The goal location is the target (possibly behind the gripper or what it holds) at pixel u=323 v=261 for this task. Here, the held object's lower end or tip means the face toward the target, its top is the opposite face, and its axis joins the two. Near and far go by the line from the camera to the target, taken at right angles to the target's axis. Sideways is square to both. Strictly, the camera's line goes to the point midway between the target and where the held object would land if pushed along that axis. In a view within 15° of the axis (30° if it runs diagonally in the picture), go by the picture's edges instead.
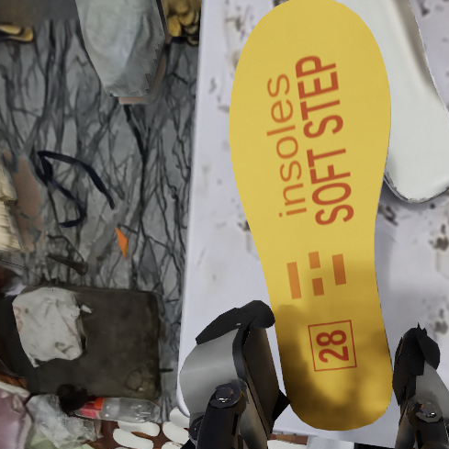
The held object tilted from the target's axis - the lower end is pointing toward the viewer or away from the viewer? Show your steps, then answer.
If it were straight, the held object would be seen about 21° from end-on
It's seen about 20° from end-on
Its top leans 21 - 20 = 1° toward the viewer, so its lower end points away from the viewer
Answer: away
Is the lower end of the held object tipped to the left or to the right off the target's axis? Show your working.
Lower end at (313, 239)
10 mm back along its center line: (308, 233)
If it were straight, that would be at (309, 231)
The difference has a component of 2.1 px to the left
At about 2.21 px/mm, that's 2.1 / 2.21 = 1.0 mm
Its top leans asin(1.0 / 10) = 6° that way, so its lower end points to the right
Answer: right
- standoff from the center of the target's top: 39.0 mm
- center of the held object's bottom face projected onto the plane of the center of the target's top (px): (324, 260)
